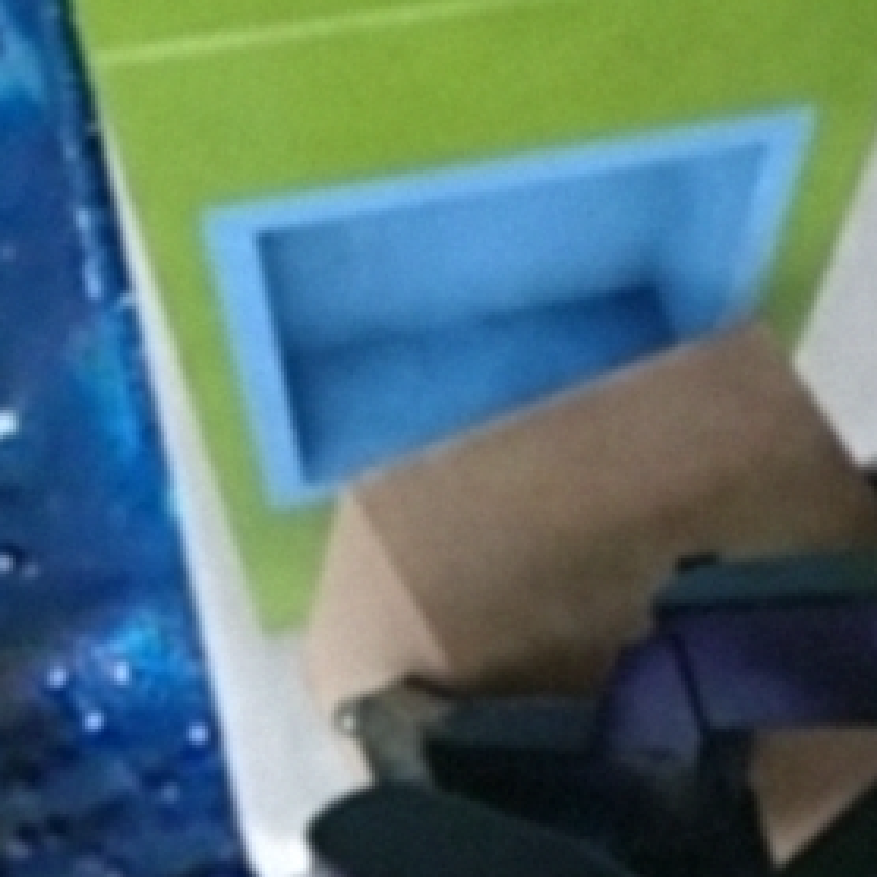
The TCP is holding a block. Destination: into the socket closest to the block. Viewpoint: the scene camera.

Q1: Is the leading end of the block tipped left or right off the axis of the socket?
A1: Left
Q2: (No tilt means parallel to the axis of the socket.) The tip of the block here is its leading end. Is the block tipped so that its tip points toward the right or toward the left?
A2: Its tip points toward the left.
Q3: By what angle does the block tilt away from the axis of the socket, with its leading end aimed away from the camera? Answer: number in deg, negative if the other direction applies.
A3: -6.6
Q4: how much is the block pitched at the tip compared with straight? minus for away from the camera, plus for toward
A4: +6.6°
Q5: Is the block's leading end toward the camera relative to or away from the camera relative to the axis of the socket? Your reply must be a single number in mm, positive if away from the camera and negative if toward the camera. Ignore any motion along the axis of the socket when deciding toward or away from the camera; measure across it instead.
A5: 11
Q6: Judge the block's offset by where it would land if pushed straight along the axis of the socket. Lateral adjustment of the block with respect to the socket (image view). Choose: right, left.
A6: Right
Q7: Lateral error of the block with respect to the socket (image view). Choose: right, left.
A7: Left
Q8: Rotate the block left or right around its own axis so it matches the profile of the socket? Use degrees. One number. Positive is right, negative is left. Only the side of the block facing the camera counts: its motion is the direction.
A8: -9.1
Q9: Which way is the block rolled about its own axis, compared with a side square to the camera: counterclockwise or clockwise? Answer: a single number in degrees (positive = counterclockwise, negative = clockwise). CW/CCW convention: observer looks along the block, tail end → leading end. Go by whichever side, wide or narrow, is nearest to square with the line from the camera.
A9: -22.8
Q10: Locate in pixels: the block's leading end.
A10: (514, 501)
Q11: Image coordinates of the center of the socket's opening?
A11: (513, 331)
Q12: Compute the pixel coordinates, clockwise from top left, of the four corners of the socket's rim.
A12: (253, 232), (769, 140), (698, 400), (303, 487)
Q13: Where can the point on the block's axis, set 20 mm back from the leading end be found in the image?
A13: (591, 631)
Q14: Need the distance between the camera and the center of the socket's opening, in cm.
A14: 21.0 cm
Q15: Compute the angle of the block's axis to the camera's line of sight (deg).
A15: 73.0 degrees
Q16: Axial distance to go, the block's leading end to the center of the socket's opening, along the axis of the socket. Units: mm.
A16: 18 mm
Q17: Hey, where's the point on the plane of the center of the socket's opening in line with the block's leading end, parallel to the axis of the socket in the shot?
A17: (478, 384)
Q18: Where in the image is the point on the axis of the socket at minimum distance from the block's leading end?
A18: (551, 451)
